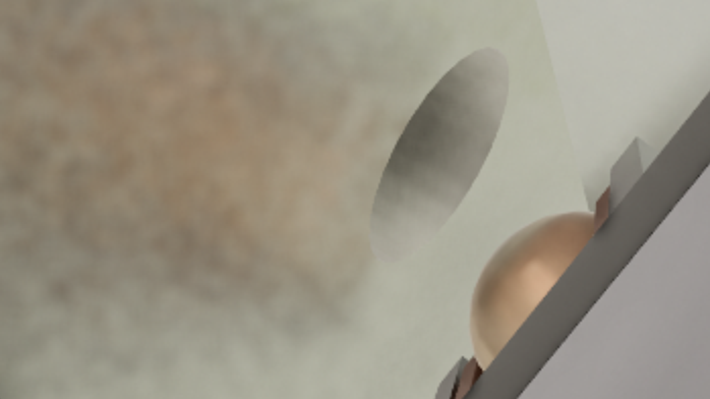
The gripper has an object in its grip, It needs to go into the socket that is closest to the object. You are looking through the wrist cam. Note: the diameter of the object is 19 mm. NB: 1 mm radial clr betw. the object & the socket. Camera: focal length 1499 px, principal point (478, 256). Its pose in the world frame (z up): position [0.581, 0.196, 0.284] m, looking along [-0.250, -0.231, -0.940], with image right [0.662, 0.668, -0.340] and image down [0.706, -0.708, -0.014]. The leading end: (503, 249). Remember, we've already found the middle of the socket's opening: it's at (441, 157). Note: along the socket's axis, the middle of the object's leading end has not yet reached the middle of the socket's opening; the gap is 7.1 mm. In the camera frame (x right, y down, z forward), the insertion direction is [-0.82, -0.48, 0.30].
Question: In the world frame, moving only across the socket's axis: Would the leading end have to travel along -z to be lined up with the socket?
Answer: no

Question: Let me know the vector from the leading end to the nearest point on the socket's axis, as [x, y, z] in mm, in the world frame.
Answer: [-1.4, 4.9, 5.6]

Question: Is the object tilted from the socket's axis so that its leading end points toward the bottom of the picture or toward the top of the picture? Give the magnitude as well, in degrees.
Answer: 13° up

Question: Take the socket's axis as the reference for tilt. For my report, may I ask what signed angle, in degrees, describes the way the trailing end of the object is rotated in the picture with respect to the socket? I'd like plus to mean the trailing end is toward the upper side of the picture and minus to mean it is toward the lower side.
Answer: -13°

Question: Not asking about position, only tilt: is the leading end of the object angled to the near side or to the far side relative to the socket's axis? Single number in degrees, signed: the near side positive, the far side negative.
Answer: -1

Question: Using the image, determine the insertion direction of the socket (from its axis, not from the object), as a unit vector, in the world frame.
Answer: [-0.96, -0.28, 0.00]

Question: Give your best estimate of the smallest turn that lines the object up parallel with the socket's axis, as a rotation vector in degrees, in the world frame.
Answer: [-1, 3, 13]

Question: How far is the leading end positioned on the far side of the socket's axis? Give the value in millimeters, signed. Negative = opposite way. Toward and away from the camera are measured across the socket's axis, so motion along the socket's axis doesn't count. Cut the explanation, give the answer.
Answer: 6.2

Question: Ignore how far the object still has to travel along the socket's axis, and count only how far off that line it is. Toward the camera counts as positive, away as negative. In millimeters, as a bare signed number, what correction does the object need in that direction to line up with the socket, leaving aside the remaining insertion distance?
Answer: 6.2

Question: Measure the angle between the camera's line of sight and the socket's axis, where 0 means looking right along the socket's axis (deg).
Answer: 69

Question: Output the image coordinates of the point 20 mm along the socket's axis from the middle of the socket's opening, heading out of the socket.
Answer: (638, 268)

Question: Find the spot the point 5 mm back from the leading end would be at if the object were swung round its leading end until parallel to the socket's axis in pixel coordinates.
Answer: (550, 276)

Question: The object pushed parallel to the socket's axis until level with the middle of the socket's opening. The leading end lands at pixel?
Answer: (438, 211)

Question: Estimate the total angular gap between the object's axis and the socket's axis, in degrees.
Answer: 13
